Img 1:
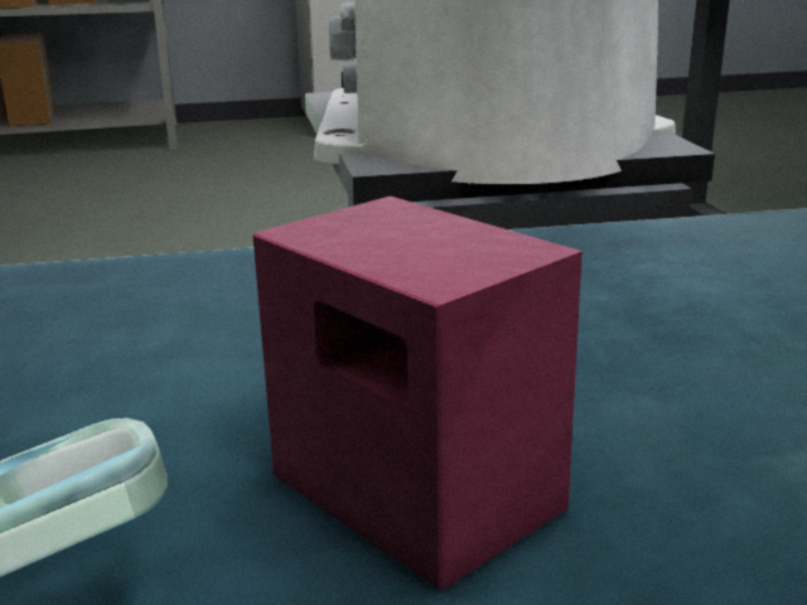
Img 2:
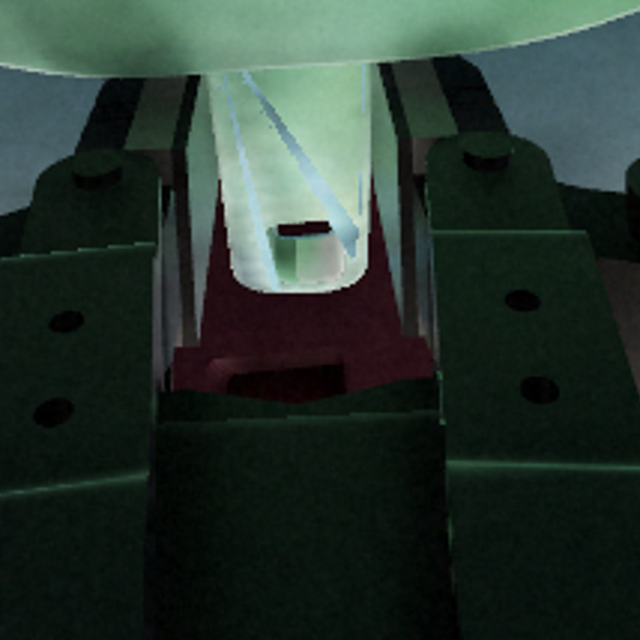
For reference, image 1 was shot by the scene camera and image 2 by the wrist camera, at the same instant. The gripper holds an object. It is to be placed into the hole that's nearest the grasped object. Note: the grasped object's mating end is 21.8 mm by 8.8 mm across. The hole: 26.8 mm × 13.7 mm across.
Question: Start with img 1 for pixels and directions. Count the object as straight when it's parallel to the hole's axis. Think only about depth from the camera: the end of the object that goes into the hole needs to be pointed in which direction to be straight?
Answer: Away from the camera
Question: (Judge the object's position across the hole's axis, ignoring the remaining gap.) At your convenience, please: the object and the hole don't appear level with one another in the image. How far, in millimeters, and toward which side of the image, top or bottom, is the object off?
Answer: Toward the bottom, 3.0 mm
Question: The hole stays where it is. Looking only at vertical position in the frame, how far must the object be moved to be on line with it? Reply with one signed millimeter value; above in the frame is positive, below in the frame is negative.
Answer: +3.0 mm
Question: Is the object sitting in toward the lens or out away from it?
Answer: out
